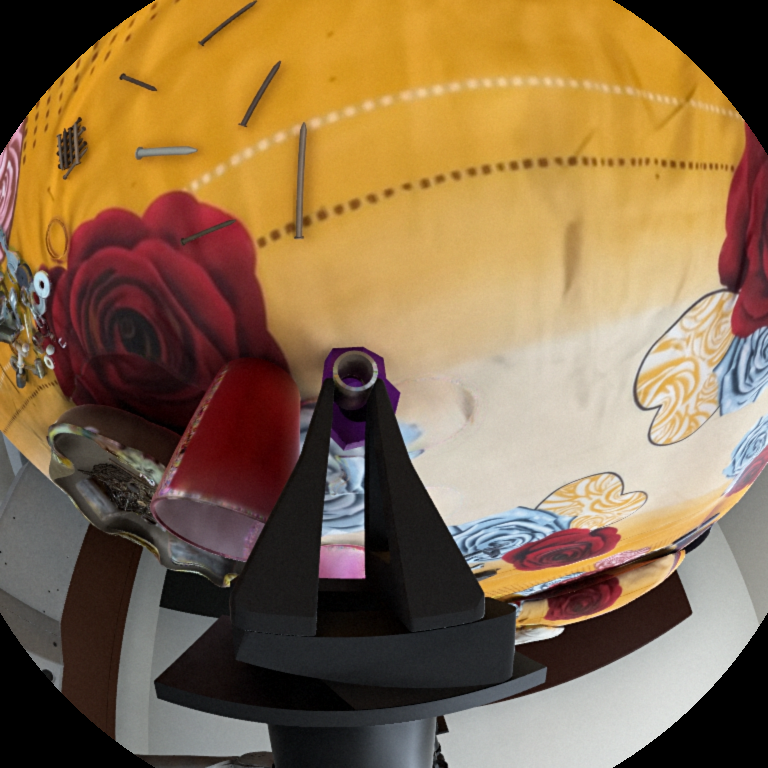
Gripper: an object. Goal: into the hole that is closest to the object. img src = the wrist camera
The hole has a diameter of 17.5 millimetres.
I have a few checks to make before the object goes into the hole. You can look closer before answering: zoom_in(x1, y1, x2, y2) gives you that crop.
zoom_in(300, 330, 400, 430)
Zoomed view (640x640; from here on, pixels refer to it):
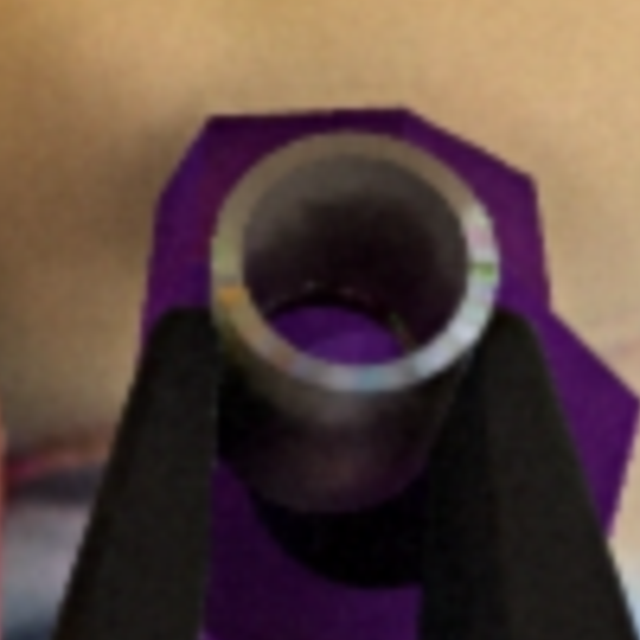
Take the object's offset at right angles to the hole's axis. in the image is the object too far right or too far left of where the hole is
too far left
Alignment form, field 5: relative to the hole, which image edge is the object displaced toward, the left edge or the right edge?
Left edge
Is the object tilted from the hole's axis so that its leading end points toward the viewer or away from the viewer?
Toward
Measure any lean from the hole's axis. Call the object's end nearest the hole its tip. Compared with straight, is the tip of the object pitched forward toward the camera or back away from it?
The tip is pitched forward toward the camera.
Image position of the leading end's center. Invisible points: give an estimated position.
(324, 398)
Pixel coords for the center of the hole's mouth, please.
(377, 458)
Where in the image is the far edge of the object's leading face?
(356, 292)
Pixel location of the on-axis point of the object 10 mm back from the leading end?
(338, 333)
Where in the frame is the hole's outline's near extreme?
(340, 584)
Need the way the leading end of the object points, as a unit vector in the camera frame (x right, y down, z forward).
[-0.18, 0.38, 0.91]
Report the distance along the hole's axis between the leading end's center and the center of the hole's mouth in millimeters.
10.5 mm
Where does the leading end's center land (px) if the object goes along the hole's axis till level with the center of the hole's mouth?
(313, 445)
